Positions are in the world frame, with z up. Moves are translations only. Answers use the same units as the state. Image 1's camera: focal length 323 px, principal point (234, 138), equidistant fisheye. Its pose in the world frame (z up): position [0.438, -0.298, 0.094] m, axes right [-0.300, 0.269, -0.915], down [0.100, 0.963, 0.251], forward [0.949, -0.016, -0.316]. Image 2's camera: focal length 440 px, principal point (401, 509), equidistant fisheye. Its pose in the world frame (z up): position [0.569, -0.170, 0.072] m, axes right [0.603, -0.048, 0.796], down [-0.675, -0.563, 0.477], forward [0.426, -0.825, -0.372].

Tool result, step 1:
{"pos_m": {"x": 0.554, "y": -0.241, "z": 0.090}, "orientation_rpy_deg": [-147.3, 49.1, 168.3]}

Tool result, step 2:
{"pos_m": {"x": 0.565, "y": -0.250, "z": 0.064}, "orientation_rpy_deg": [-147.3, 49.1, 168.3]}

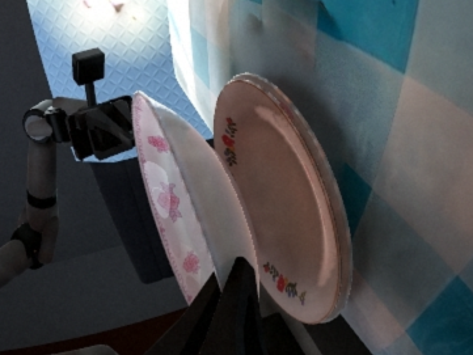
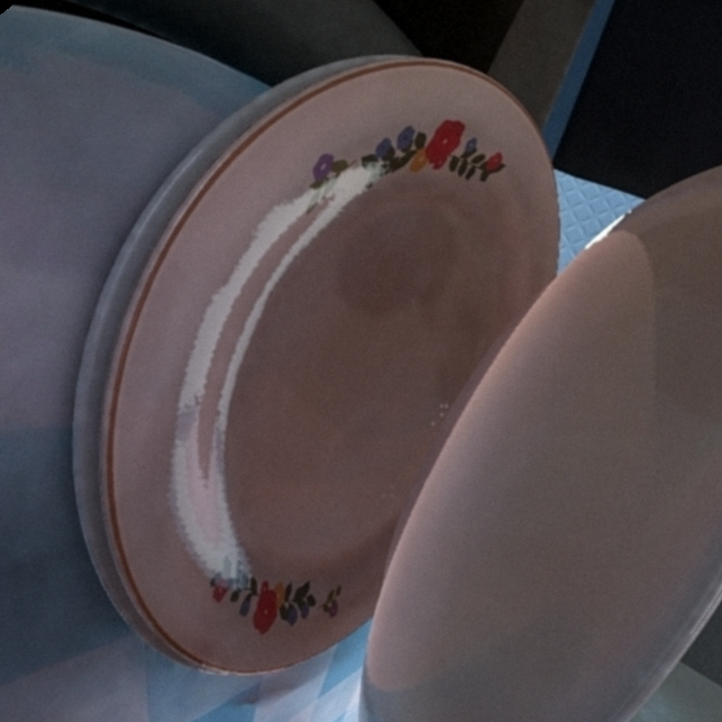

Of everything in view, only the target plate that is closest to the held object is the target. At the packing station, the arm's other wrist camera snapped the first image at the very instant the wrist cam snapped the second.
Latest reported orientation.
[-147.3, 49.1, 168.3]
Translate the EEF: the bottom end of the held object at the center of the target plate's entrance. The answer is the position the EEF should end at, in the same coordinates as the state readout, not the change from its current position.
{"x": 0.563, "y": -0.249, "z": 0.036}
